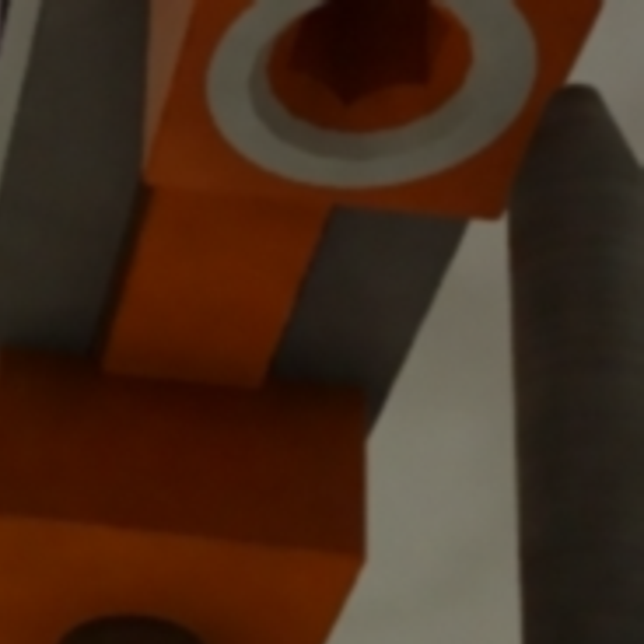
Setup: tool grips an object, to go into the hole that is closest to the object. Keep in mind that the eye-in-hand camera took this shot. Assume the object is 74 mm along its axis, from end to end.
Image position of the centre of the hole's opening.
(368, 79)

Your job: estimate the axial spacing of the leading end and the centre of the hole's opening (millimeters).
3

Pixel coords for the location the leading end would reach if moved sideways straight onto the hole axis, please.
(368, 124)

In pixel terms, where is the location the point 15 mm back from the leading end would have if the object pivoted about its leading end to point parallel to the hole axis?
(585, 350)

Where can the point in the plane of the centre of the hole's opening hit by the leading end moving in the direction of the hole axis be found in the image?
(570, 44)

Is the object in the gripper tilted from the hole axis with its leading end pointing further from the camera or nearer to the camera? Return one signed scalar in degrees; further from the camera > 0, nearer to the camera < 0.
-15

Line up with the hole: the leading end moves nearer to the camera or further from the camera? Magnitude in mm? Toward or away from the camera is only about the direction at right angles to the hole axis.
1 mm further

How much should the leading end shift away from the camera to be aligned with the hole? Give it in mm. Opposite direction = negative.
1

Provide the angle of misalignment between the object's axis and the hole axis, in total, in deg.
15
